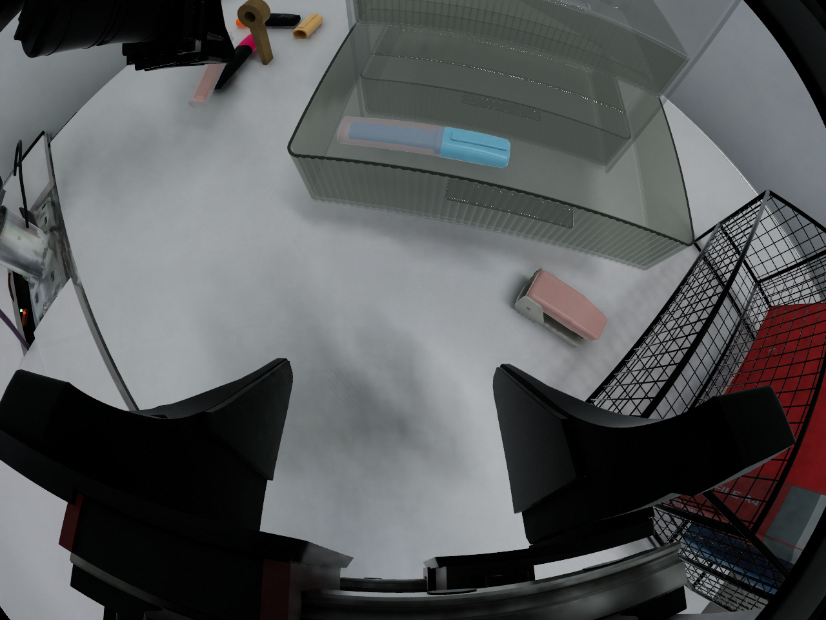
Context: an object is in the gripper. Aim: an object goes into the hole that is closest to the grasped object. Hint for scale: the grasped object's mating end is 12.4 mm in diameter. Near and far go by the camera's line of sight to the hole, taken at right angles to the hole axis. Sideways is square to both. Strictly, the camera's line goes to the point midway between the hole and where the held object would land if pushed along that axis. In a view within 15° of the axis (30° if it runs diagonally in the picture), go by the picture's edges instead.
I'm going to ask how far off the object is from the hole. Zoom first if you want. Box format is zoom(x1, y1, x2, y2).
zoom(180, 0, 280, 100)
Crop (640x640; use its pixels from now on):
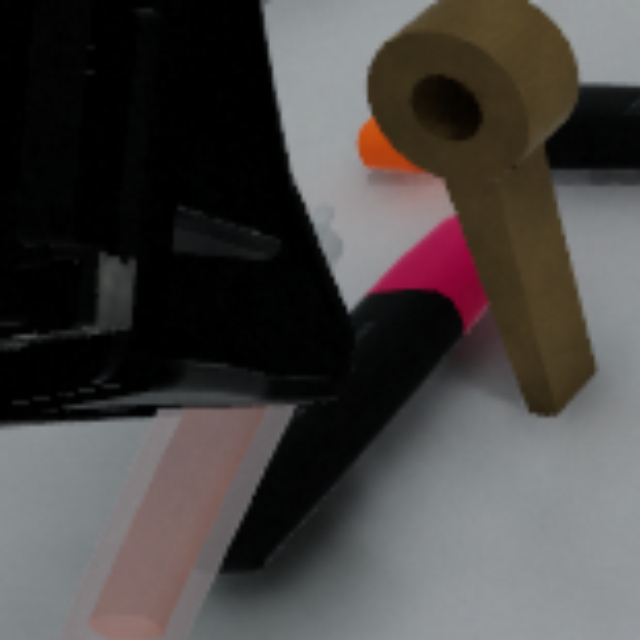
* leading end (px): (327, 206)
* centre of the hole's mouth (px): (446, 108)
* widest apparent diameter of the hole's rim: 78 px
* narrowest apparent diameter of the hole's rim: 58 px
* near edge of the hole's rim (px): (468, 88)
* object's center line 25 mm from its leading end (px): (265, 322)
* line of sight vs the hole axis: 48°
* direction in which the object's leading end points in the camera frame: [0.21, -0.98, -0.03]
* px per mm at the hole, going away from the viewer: 4.0
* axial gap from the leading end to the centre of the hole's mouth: 34.5 mm
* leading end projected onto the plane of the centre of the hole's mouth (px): (448, 96)
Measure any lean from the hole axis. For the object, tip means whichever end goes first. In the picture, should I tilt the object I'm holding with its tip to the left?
No
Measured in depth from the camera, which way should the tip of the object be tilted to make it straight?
Away from the camera
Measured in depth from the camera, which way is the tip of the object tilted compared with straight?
Toward the camera
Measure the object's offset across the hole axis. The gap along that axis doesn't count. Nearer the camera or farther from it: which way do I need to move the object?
Farther from it.
